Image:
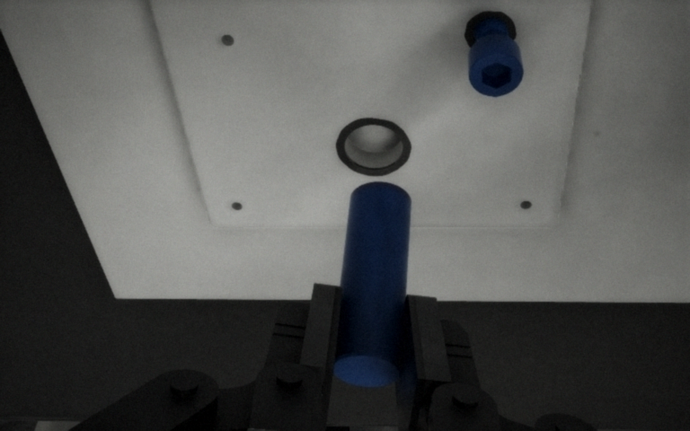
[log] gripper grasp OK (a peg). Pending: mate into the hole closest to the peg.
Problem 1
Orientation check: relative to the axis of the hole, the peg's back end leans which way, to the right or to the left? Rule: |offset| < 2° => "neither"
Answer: neither
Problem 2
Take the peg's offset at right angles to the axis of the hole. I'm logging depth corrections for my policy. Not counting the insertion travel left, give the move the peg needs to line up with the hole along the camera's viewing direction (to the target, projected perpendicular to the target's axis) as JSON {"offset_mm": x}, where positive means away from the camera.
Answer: {"offset_mm": 5.7}
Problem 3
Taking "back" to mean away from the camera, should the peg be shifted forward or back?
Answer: back
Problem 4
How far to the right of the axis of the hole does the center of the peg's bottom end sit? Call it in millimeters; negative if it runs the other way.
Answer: +2.9
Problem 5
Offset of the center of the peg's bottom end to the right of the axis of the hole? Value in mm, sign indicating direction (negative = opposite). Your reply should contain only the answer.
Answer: +2.9
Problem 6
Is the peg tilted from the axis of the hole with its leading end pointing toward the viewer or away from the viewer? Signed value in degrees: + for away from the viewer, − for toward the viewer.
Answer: -7
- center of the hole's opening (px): [373, 148]
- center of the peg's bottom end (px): [380, 200]
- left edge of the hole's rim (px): [344, 146]
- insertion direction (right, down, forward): [0.07, -0.70, 0.71]
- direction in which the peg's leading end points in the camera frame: [0.09, -0.79, 0.61]
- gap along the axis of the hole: 27.7 mm
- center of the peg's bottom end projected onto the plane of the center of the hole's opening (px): [384, 133]
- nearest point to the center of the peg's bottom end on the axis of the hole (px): [369, 214]
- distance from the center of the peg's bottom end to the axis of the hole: 6.3 mm
